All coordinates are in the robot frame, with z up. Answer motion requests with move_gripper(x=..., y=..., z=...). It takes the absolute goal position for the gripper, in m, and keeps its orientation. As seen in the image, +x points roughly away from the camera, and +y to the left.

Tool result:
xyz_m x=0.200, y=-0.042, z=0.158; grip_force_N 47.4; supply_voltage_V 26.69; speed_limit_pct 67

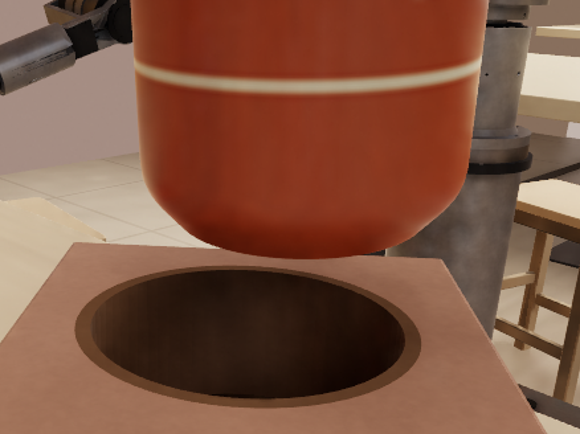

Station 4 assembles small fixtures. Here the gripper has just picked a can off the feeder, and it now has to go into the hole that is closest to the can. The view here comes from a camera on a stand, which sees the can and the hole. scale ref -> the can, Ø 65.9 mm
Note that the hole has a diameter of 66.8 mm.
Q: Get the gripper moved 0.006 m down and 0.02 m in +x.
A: move_gripper(x=0.220, y=-0.042, z=0.152)
